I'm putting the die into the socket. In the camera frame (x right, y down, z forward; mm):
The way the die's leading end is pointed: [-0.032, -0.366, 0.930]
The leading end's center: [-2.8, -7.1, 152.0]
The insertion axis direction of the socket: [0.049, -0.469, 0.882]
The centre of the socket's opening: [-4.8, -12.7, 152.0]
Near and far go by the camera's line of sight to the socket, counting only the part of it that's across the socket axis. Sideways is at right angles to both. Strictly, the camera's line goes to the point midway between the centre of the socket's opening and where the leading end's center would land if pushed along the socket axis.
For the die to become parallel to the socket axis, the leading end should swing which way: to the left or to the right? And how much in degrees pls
3.5° right

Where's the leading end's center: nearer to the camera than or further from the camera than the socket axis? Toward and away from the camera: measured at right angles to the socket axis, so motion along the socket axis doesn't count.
further

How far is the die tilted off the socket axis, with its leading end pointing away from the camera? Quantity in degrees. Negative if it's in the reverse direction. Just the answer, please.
7.2

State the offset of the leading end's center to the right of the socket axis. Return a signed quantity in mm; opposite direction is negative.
2.9
